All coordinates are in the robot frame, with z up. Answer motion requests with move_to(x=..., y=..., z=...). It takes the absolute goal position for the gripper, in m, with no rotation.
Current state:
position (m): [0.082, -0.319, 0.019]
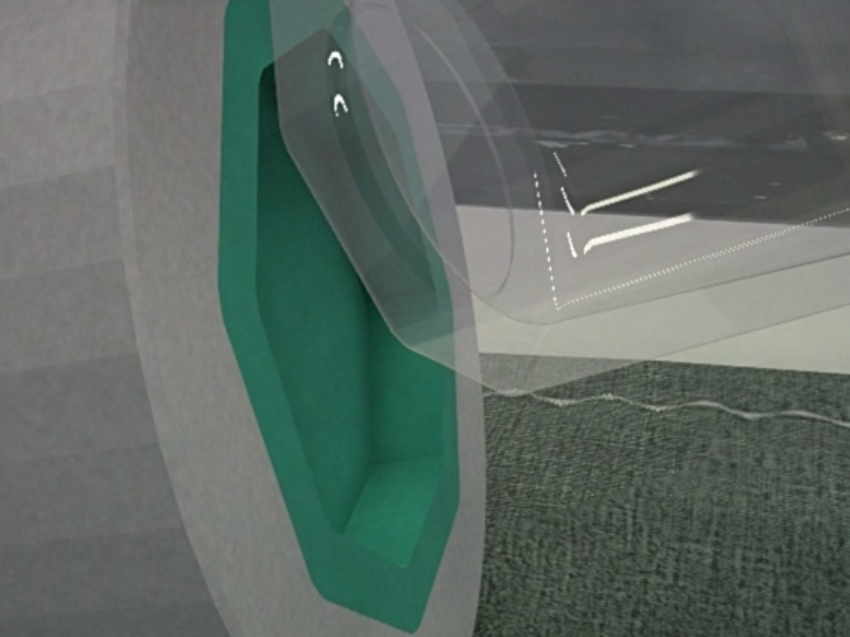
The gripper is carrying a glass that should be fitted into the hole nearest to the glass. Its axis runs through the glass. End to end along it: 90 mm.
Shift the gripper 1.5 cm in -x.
move_to(x=0.067, y=-0.319, z=0.019)
